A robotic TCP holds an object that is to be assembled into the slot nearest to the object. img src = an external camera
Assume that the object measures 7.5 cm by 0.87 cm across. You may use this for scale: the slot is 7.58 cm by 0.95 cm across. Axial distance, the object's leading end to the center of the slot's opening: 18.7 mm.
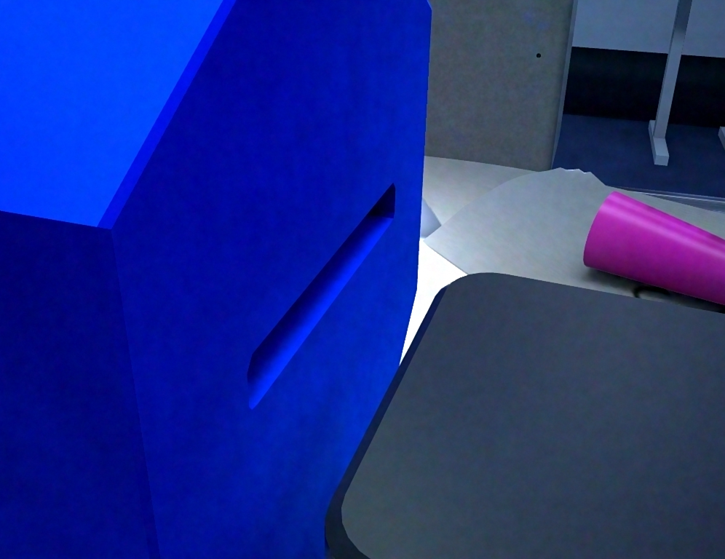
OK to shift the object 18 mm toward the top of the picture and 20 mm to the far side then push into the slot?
Yes. It's already straight, so go ahead.
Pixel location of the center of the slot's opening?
[337, 273]
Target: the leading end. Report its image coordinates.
[391, 392]
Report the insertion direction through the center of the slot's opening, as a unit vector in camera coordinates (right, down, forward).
[-0.95, -0.16, 0.26]
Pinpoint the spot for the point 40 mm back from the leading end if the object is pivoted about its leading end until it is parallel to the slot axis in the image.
[664, 449]
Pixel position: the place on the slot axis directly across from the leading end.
[435, 290]
